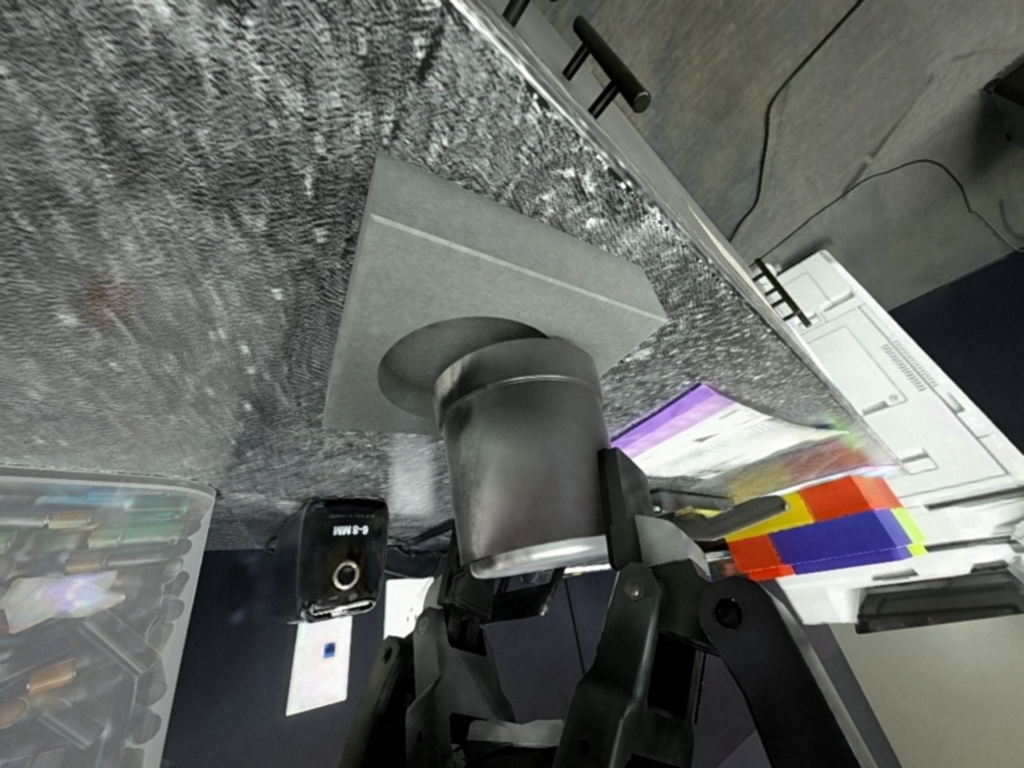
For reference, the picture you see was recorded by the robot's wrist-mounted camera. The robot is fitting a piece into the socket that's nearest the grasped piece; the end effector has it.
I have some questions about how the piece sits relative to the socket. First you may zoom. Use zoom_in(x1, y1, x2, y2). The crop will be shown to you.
zoom_in(240, 230, 740, 730)
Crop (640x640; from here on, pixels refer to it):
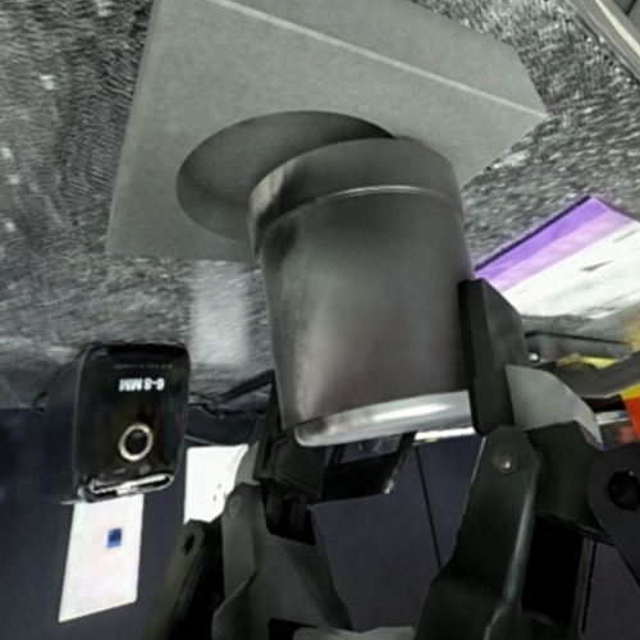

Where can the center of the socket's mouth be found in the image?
[297, 191]

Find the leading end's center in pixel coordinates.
[352, 204]

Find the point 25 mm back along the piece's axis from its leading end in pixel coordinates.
[364, 269]

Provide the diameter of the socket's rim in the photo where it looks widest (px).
237

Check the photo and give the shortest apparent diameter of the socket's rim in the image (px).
133

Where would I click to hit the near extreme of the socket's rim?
[278, 112]

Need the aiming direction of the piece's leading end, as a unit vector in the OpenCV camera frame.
[-0.15, -0.85, 0.51]

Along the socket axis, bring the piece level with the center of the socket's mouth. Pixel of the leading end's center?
[351, 196]

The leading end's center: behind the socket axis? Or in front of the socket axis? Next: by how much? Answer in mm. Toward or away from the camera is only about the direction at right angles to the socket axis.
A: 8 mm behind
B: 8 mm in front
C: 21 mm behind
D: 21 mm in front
A

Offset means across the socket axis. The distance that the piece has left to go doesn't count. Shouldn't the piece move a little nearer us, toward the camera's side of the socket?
Yes

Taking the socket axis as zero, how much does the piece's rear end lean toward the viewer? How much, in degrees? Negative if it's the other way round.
-1

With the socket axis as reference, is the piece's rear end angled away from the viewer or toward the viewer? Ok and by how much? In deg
1° away

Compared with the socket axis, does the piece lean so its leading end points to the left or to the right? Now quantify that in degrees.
0°

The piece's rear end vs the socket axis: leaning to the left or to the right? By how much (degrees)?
0°
